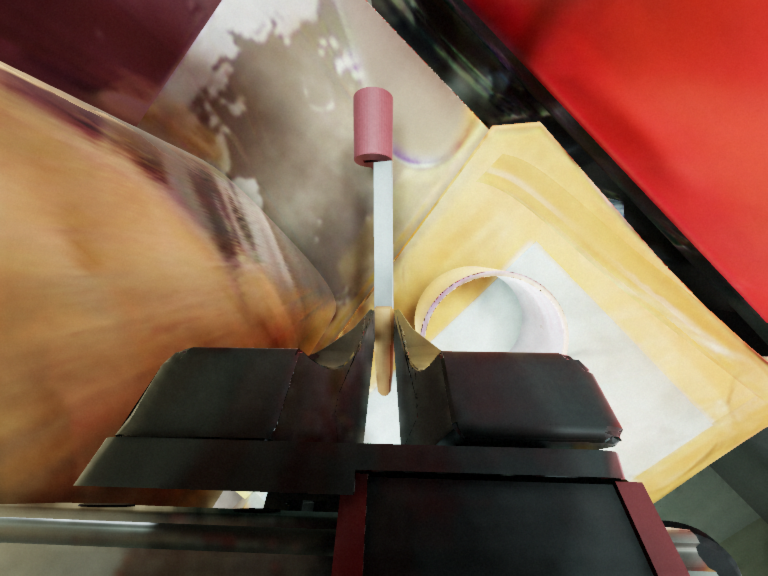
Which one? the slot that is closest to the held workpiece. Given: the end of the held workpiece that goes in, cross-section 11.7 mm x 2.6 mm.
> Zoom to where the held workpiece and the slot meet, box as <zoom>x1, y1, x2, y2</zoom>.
<zoom>320, 140, 420, 240</zoom>
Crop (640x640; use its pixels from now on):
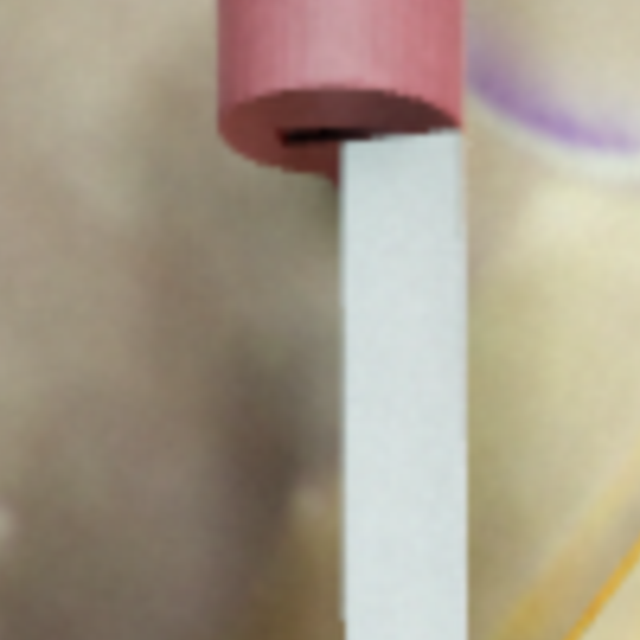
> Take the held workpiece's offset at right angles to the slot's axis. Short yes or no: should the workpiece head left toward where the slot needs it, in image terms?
Yes
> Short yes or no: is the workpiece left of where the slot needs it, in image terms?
No
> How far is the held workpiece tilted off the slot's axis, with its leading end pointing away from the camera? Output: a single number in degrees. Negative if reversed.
9.6
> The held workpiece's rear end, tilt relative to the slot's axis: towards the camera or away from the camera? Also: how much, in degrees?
Towards, 9.6 deg
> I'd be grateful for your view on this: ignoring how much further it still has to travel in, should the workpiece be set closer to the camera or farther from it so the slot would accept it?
farther
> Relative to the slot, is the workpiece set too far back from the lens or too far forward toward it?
Too far forward toward the lens, 5 mm.
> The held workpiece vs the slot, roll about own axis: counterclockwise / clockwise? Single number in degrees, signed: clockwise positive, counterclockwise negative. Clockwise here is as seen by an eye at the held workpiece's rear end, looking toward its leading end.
-0.8
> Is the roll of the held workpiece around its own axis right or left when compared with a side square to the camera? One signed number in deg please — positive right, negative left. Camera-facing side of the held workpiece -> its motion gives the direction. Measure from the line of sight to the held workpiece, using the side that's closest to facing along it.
-10.1
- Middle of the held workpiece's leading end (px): (403, 141)
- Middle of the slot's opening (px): (340, 135)
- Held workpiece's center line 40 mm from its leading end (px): (404, 552)
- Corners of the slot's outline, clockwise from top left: (272, 131), (401, 124), (407, 138), (282, 145)
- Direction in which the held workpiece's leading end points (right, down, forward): [0.00, -1.00, 0.03]
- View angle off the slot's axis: 70.6 deg
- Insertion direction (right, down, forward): [0.01, -0.99, -0.14]
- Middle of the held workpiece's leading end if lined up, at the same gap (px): (340, 158)
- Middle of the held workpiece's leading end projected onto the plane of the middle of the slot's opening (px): (403, 116)
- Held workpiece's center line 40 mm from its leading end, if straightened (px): (400, 565)
